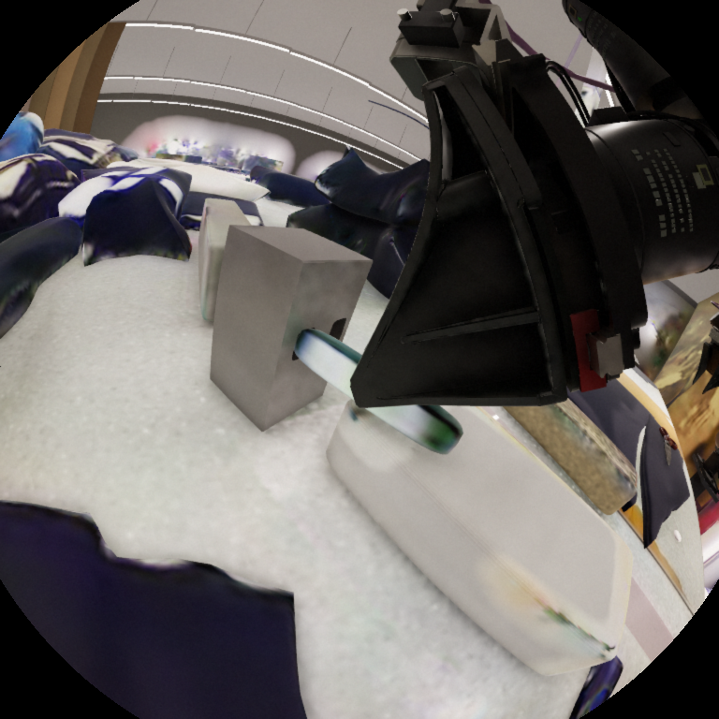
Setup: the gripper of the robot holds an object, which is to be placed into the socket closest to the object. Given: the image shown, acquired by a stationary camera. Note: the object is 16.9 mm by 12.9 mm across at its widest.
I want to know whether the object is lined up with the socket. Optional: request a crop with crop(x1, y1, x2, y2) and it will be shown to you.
crop(260, 280, 380, 400)
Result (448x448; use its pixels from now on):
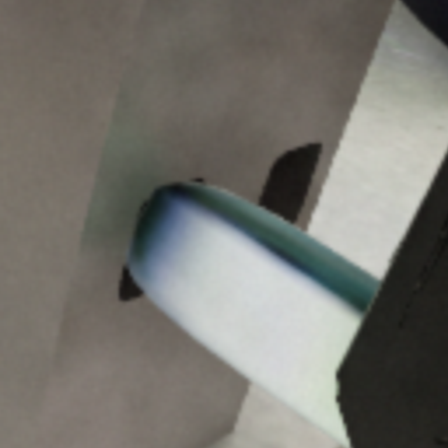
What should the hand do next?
Turn the object 15.9 degrees counterclockwise, as seen from its tail end. Move the object 1.6 mm toward the bottom of the picture and 8.2 mm to the far side. Then guide it straight in.
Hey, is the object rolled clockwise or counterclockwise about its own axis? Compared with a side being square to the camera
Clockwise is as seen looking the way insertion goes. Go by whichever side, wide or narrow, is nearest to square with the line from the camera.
Counterclockwise
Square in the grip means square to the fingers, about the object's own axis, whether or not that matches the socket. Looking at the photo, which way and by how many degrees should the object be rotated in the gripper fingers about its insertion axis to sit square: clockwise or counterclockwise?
counterclockwise, 11.4°
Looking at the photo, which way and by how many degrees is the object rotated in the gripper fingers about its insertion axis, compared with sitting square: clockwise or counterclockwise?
clockwise, 11.4°
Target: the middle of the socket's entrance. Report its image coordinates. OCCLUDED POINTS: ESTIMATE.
(161, 240)
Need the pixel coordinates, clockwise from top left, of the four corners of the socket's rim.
(142, 195), (211, 173), (178, 280), (112, 307)
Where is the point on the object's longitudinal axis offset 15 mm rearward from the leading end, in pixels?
(239, 278)
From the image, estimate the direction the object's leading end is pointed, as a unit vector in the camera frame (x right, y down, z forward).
[-0.80, -0.53, 0.29]
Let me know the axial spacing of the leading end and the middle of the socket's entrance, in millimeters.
1.3
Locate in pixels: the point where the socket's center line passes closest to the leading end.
(168, 245)
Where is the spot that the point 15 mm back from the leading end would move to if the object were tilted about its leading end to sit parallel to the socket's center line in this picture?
(237, 278)
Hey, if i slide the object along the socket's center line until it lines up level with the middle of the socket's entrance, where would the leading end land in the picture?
(143, 212)
